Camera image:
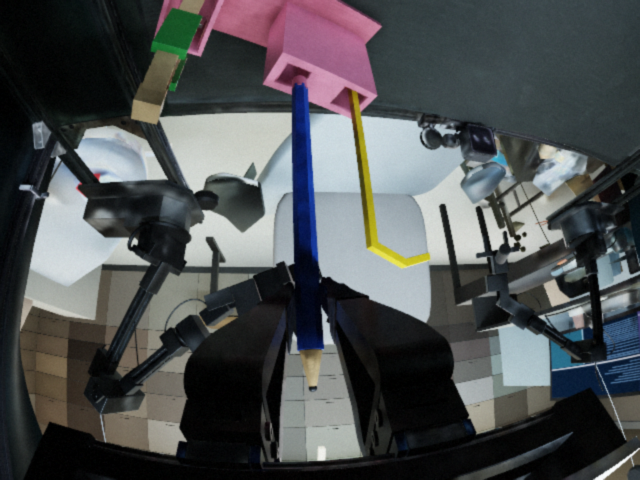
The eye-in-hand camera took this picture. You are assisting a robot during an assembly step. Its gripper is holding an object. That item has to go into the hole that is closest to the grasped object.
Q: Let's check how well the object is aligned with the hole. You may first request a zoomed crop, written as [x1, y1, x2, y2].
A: [260, 30, 360, 130]
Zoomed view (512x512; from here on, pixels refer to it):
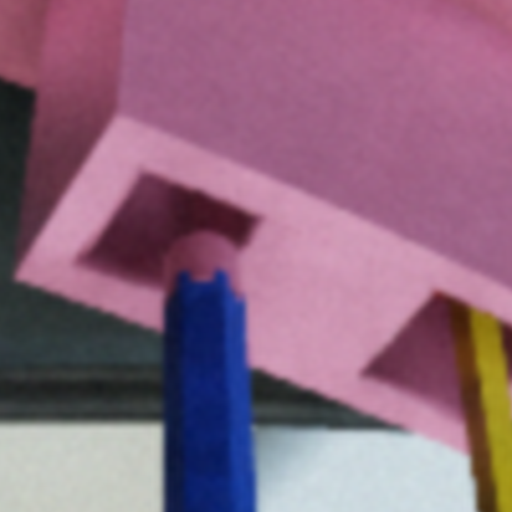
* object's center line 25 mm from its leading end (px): (205, 361)
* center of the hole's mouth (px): (168, 240)
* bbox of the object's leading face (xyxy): [165, 228, 239, 286]
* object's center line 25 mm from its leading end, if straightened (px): (202, 374)

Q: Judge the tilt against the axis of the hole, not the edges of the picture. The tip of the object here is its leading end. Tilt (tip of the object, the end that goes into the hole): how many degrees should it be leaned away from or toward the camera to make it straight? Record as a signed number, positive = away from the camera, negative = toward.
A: -5°

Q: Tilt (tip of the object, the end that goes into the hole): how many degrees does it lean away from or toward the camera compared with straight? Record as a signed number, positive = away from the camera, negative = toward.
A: 5°
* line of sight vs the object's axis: 34 deg
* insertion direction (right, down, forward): [-0.04, -0.93, 0.37]
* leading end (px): (202, 257)
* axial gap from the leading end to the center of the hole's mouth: 4.6 mm
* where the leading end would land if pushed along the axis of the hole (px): (202, 238)

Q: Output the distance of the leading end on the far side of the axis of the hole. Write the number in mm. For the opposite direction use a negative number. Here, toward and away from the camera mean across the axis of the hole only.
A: -0.4

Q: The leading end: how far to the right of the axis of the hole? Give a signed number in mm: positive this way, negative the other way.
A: +5.0

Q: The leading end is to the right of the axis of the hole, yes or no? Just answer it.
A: yes
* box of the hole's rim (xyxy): [75, 168, 262, 307]
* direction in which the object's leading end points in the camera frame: [-0.06, -0.89, 0.45]
